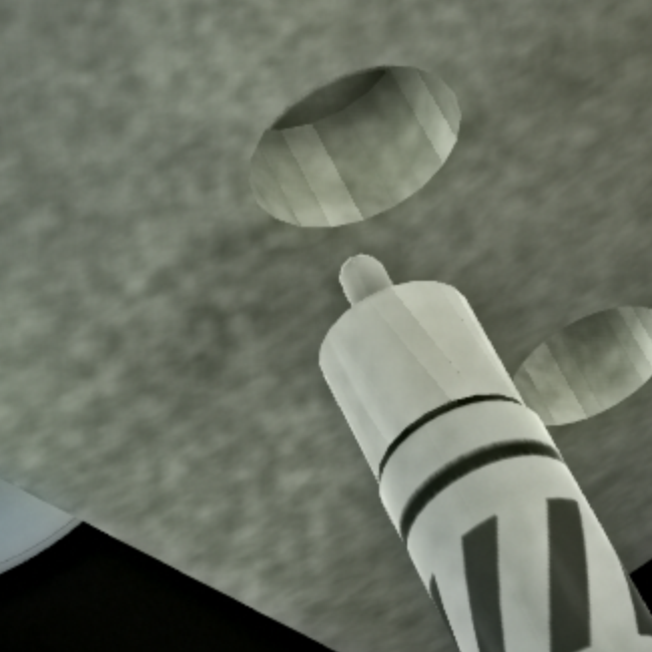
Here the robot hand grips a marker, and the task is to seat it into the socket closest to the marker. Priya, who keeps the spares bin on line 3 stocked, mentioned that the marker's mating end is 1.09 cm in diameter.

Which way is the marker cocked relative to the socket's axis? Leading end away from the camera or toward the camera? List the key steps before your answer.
Leading end at x=354, y=261
30 mm back along its center line: x=533, y=592
If it were straight, that would be at x=534, y=599
The difference has a component of 6.7 px toward the camera
At about 6.93 px/mm, that's 6.7 / 6.93 = 1.0 mm
Its tail end leans asin(1.0 / 30) = 2° that way, so its leading end points away from the camera
Answer: Away

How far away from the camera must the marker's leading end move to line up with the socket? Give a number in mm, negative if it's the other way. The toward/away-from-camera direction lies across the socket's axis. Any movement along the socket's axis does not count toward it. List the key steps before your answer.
Leading end at x=354, y=261, socket at x=356, y=149
Gap along the axis ≈ 7.4 mm
Pushed straight in, it lands at x=314, y=185
Its miss has a component of 13.6 px away from the camera
Scale that way ≈ 8.87 px/mm
Offset = 13.6 / 8.87 = 1.5 mm
Answer: -1.5

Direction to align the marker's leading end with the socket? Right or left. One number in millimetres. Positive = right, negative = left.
3.9
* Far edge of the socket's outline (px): x=388, y=209
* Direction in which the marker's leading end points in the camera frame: [-0.47, -0.76, 0.44]
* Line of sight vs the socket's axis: 52°
